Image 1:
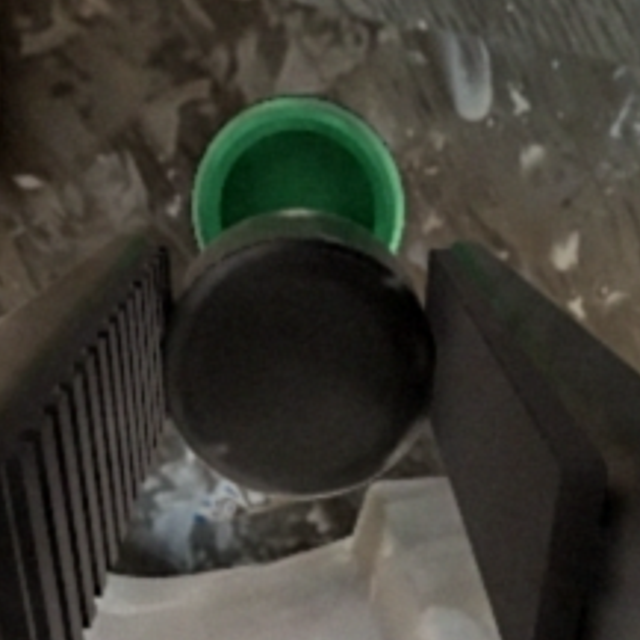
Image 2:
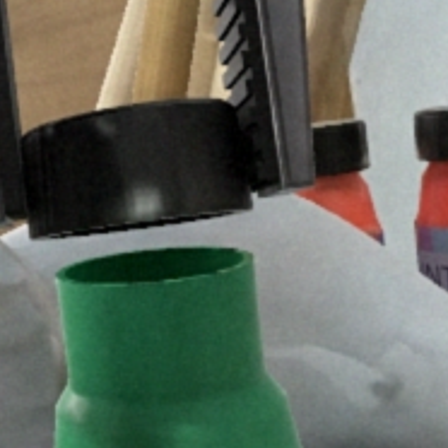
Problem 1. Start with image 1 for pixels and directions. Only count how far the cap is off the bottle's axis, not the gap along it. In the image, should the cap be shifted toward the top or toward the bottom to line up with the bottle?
Toward the top
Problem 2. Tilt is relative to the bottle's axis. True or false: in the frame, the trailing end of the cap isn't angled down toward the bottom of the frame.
False
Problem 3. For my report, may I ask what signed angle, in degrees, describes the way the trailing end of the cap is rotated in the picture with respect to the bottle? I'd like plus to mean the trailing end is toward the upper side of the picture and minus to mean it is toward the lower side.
-10°
